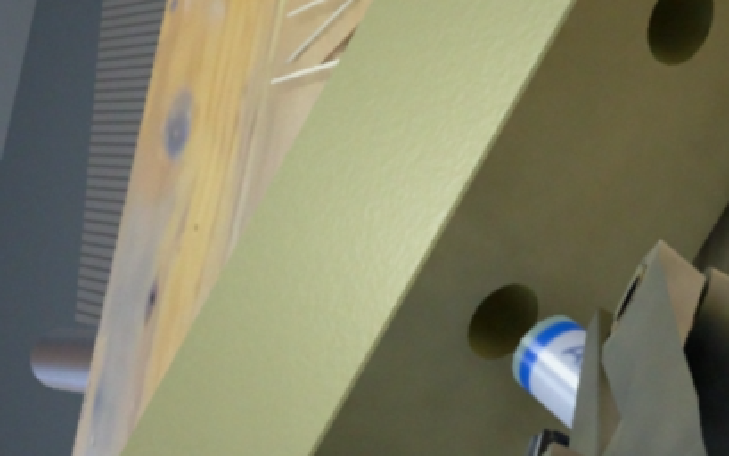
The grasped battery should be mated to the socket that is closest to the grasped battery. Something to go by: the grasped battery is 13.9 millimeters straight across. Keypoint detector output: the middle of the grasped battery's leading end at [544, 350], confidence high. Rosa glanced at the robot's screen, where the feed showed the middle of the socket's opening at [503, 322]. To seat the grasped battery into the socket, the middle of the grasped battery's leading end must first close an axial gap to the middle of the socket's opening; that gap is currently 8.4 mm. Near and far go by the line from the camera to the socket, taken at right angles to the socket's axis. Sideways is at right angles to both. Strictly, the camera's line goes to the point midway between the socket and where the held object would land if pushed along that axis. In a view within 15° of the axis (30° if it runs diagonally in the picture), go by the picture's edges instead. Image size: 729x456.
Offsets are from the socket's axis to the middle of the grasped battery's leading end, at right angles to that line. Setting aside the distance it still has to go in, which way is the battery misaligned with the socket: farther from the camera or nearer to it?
Farther

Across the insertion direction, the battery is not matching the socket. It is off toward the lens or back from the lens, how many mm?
Back from the lens, 3.2 mm.

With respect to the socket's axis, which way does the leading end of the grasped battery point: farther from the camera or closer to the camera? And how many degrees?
Closer, 1°

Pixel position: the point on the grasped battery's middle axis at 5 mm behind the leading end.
[562, 365]

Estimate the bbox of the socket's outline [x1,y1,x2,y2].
[467, 283, 538, 359]

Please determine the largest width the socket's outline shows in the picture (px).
86 px

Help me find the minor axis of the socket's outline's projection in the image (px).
58 px

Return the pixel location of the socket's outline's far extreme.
[525, 340]

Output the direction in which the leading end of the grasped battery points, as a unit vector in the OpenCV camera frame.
[-0.61, -0.46, 0.65]

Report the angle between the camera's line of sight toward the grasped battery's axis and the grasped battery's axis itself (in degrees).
51°

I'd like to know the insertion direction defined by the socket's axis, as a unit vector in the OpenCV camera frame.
[-0.60, -0.45, 0.66]

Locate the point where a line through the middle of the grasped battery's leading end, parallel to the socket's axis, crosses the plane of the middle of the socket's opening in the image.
[515, 326]
